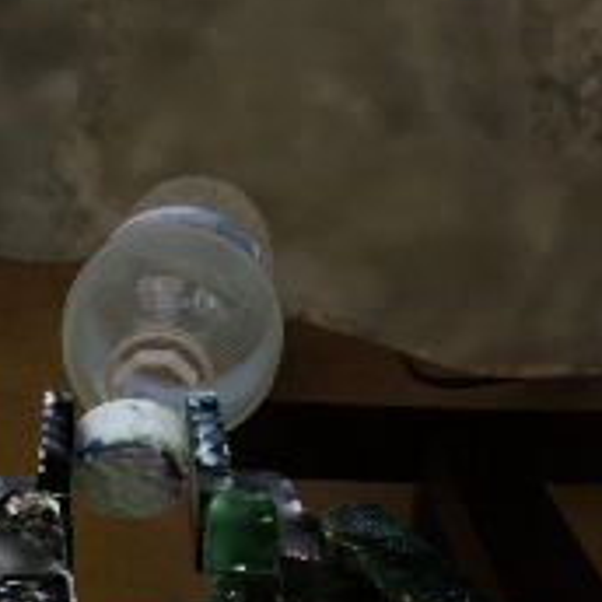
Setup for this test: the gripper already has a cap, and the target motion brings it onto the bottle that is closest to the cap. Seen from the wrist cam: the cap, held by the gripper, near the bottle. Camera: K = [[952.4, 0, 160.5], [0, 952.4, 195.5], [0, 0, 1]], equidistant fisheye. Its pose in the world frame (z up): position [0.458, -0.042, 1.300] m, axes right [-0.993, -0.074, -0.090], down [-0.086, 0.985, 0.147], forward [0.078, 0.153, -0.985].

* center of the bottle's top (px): [154, 399]
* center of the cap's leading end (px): [131, 445]
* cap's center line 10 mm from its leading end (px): [132, 477]
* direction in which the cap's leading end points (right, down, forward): [-0.04, -0.47, 0.88]
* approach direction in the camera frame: [0.09, -0.15, 0.99]
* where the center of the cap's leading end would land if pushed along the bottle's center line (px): [143, 406]
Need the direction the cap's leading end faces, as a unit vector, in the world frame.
[0.15, -0.32, -0.94]
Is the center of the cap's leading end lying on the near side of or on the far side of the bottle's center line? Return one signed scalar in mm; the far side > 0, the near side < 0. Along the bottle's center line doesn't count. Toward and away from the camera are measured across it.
2.7
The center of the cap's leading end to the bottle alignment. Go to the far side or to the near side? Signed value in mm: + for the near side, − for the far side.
2.7
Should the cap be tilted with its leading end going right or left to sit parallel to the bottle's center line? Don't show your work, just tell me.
right
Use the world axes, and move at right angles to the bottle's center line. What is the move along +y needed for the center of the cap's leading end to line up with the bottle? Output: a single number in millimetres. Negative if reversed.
-2.2
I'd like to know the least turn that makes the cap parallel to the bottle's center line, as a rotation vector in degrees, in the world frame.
[19, 9, 0]
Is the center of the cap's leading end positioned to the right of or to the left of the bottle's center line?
left
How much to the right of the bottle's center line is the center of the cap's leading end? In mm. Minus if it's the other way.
-2.0
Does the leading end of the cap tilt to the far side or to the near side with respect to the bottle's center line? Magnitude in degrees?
17° to the near side
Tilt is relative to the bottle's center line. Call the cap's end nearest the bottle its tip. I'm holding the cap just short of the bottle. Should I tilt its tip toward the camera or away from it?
Away from the camera.
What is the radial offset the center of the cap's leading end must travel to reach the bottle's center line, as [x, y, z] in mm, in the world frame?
[-2.5, -2.2, 0.0]
